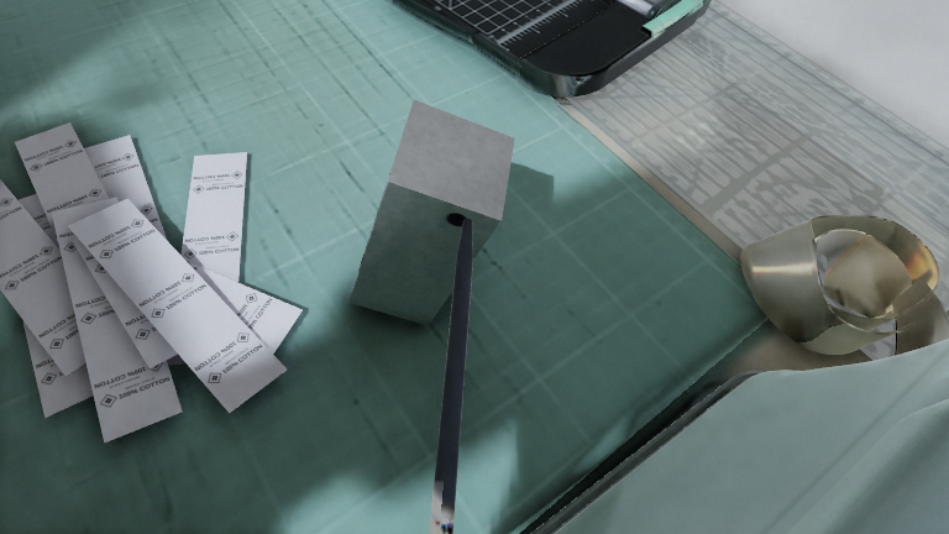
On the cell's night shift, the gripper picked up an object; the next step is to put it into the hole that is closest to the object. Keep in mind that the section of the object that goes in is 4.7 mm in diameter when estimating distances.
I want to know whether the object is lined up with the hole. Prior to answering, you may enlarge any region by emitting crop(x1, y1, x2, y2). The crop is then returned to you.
crop(410, 190, 540, 320)
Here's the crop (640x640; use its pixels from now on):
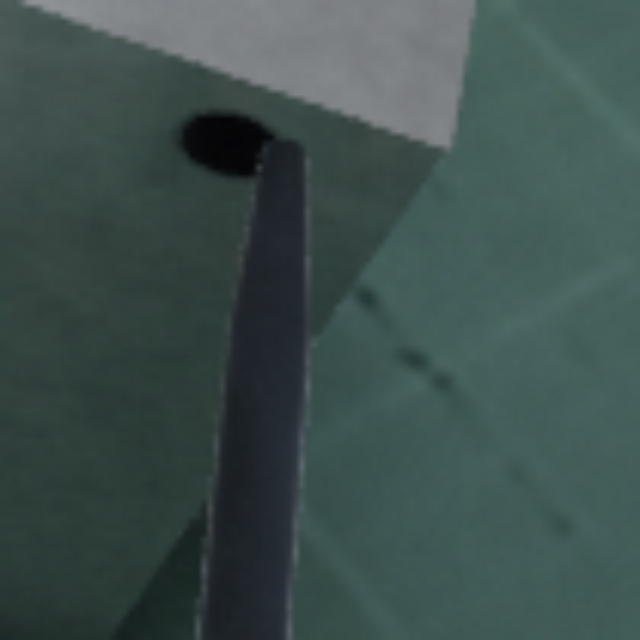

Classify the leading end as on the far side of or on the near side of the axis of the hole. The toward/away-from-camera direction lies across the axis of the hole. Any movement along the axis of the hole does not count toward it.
Near side
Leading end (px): (284, 152)
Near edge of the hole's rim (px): (235, 114)
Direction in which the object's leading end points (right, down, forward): [0.06, -0.85, 0.52]
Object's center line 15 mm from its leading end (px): (265, 380)
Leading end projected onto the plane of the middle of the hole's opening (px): (291, 116)
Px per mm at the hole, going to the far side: 10.4
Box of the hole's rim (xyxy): [180, 113, 279, 176]
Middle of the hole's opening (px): (229, 145)

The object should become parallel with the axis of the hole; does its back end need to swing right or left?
Left

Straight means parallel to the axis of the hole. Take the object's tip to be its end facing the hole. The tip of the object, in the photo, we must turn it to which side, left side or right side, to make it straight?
right
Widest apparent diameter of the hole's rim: 101 px
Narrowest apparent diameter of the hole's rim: 60 px
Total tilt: 5.5 degrees
